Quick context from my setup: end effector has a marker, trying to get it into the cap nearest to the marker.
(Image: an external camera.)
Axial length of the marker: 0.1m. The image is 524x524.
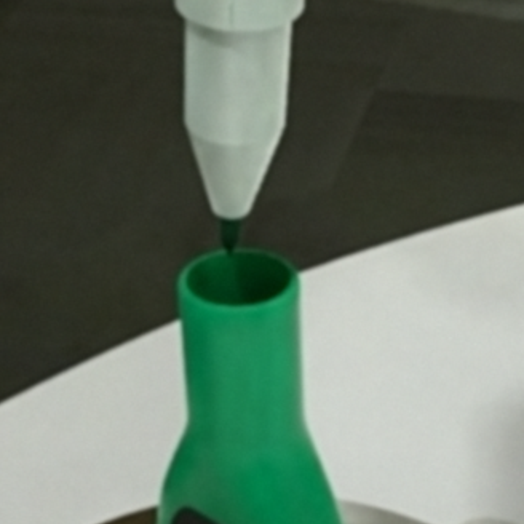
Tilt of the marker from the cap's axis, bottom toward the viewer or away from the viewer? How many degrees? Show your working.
Bottom at (229, 257)
20 mm back along its center line: (236, 57)
If it were straight, that would be at (217, 48)
The difference has a component of 8.2 px toward the viewer
At about 4.75 px/mm, that's 8.2 / 4.75 = 1.7 mm
Its top leans asin(1.7 / 20) = 5° that way, so its bottom points away from the viewer
Answer: 5° away
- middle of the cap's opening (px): (238, 278)
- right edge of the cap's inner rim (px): (292, 276)
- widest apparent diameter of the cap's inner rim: 106 px
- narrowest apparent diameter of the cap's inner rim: 54 px
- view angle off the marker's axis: 55°
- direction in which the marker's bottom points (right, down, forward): [0.02, 0.87, 0.49]
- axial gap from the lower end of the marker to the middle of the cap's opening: 1.9 mm
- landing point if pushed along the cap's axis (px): (230, 275)
